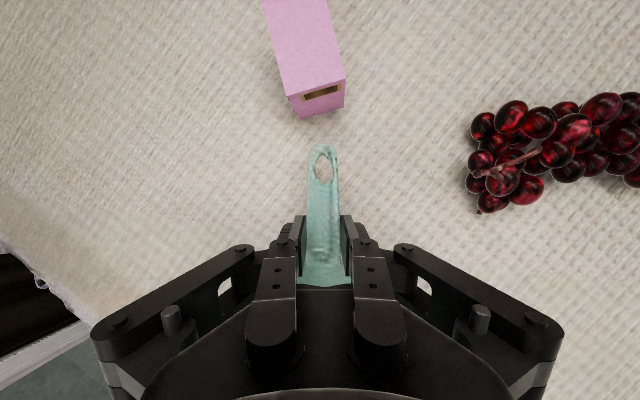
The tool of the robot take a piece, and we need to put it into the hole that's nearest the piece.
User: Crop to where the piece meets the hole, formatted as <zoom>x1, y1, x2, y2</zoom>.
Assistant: <zoom>190, 20, 430, 260</zoom>
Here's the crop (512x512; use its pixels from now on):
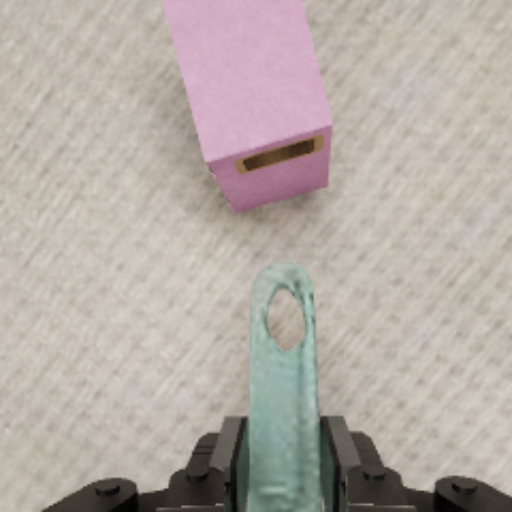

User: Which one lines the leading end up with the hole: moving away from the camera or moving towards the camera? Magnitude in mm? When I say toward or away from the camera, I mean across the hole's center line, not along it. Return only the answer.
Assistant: Towards, 1.8 mm

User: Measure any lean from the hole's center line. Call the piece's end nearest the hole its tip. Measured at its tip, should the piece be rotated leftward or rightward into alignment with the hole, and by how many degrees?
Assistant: Leftward, 14°

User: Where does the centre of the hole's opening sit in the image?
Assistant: (279, 155)

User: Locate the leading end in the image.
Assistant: (283, 263)

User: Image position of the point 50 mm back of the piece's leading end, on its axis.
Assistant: (285, 428)

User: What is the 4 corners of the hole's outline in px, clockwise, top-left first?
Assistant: (242, 159), (314, 137), (314, 151), (246, 171)

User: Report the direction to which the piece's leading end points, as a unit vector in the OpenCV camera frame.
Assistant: [-0.01, -1.00, -0.04]

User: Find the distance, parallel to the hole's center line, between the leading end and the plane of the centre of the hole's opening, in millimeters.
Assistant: 30.6 mm

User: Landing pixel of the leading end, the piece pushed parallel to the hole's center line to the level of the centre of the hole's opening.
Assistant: (256, 164)

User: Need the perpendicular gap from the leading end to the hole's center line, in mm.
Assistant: 7.3 mm
